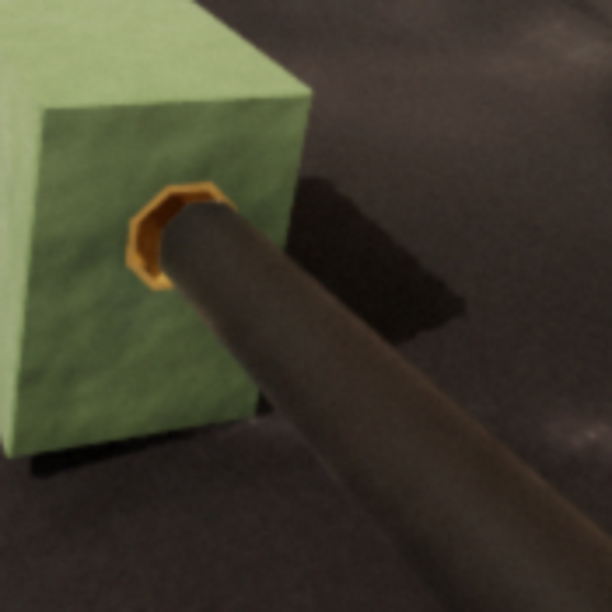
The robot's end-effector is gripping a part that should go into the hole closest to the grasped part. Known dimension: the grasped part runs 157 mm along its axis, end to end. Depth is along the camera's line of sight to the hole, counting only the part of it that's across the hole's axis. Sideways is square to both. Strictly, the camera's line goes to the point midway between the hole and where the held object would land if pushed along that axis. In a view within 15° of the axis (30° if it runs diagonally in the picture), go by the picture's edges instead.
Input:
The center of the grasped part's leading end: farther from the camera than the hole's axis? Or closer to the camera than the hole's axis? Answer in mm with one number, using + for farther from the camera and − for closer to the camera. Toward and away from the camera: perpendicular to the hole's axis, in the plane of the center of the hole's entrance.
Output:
-3.2
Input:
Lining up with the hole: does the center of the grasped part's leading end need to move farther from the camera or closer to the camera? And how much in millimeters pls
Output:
farther, 3.2 mm
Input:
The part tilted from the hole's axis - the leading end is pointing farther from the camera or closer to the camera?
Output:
farther
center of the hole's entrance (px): [182, 236]
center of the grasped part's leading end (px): [199, 241]
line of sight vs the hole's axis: 42 deg
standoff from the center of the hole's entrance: 6.7 mm
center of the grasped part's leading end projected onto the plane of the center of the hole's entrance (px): [180, 217]
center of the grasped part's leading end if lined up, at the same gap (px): [201, 261]
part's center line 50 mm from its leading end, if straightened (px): [416, 517]
